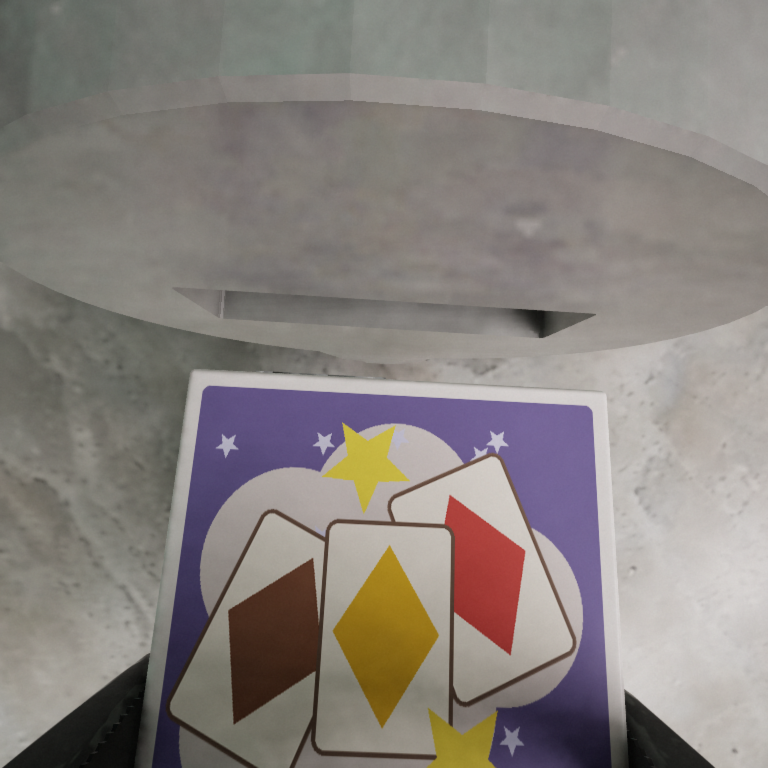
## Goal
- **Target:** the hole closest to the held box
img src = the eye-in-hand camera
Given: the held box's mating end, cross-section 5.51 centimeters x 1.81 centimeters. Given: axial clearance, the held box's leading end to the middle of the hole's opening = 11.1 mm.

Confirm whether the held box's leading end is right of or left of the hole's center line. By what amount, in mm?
Right, 2 mm

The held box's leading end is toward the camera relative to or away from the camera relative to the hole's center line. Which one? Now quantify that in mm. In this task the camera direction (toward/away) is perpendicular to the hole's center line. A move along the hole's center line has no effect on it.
0 mm

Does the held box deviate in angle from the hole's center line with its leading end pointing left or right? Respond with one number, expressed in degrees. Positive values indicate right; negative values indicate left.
0

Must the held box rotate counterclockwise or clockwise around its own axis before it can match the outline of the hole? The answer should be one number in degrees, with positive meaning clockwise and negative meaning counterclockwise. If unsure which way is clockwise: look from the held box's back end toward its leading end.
0

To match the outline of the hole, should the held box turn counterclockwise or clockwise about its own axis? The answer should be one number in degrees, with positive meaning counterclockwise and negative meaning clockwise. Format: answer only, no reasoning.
0

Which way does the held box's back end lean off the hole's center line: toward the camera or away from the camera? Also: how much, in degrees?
Toward, 8°

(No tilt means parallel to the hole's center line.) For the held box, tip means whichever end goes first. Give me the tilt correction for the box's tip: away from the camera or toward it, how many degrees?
Toward the camera, 8°

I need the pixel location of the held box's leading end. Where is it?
(396, 389)

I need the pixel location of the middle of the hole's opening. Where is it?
(384, 316)

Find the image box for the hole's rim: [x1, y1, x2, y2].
[169, 286, 598, 338]

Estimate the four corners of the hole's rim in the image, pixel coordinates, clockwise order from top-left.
(169, 286), (598, 313), (542, 338), (219, 318)

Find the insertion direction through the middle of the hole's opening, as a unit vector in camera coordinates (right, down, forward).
[0.06, -1.00, 0.07]

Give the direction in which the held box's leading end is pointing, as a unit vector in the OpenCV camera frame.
[0.05, -0.98, 0.21]

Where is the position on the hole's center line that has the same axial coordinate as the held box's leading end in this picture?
(380, 388)

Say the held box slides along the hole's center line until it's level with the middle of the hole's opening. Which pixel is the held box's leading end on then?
(400, 317)

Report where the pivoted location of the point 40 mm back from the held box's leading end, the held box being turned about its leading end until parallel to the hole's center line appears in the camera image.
(381, 665)
